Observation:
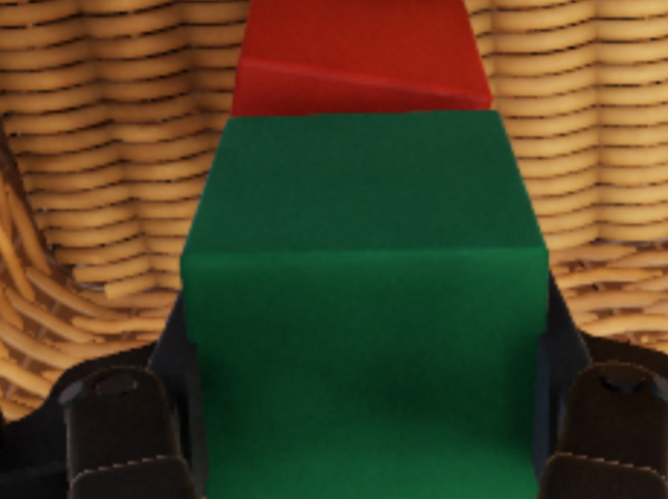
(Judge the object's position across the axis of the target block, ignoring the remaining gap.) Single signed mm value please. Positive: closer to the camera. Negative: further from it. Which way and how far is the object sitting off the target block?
-2

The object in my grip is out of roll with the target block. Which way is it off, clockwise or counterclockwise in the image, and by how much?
Counterclockwise, by 12°.

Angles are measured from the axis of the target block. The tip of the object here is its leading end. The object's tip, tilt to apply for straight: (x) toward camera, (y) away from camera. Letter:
x

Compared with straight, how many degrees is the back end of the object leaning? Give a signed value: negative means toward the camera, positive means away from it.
-7°

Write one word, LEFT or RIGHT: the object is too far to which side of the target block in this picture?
RIGHT

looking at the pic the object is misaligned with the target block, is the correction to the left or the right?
to the left
